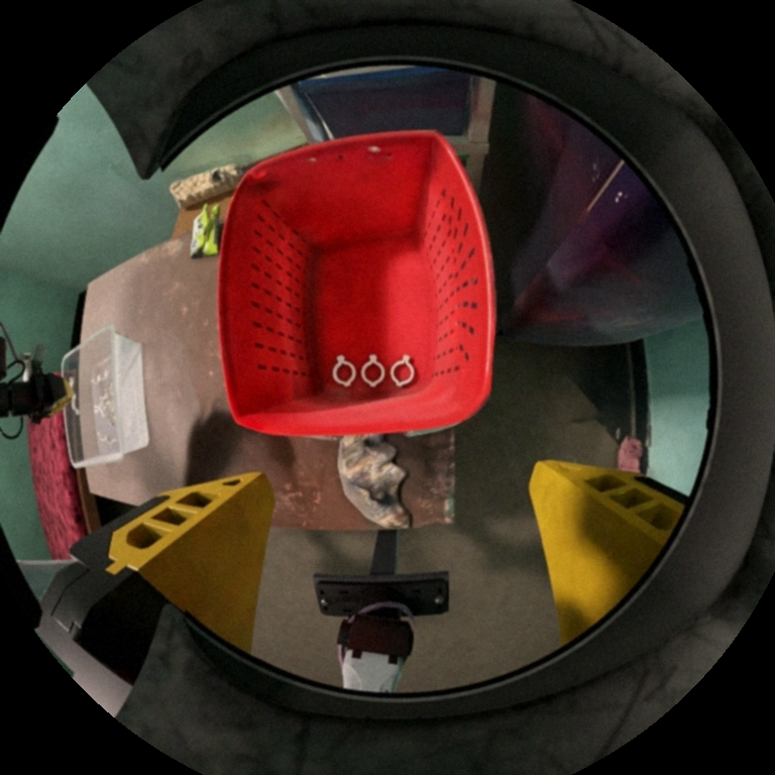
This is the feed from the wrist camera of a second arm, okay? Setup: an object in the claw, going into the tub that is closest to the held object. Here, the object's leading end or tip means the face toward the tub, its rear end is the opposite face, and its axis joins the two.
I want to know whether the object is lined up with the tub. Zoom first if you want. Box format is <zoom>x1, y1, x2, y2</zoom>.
<zoom>0, 310, 220, 530</zoom>
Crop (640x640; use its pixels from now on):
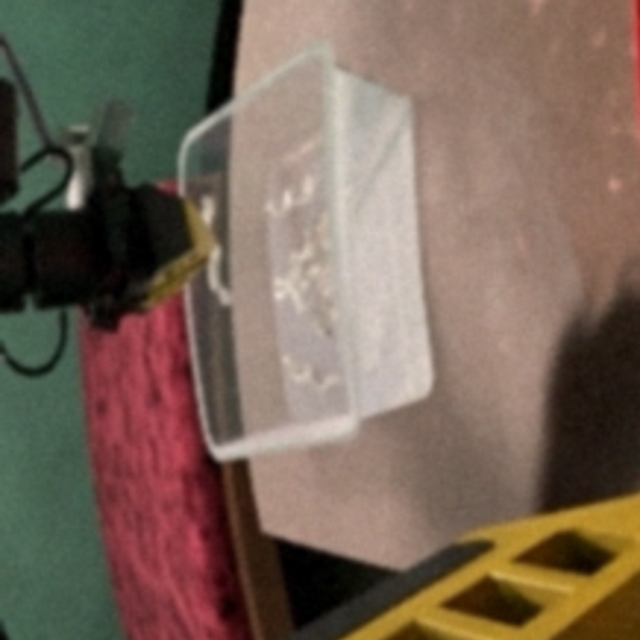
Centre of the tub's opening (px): (248, 266)
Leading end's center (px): (217, 252)
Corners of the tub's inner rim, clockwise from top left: (182, 147), (324, 44), (358, 424), (212, 450)
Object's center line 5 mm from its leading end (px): (211, 253)
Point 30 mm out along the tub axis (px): (213, 266)
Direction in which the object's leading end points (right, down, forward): [0.10, -0.02, 0.99]

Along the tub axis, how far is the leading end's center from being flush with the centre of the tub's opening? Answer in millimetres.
Can't tell exactly at this size: about 0 to 53 mm. A closer look would help.
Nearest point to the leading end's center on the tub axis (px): (240, 266)
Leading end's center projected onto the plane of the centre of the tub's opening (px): (225, 253)
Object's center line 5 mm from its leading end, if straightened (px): (212, 252)

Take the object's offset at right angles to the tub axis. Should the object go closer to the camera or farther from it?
Closer

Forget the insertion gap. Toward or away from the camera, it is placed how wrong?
Too far away from the camera

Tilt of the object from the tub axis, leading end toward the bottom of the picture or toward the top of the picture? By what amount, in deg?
Up, 2°

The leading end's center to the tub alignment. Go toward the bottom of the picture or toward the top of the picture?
Down

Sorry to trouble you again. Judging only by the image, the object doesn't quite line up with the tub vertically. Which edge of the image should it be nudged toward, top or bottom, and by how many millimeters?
Bottom, 9 mm
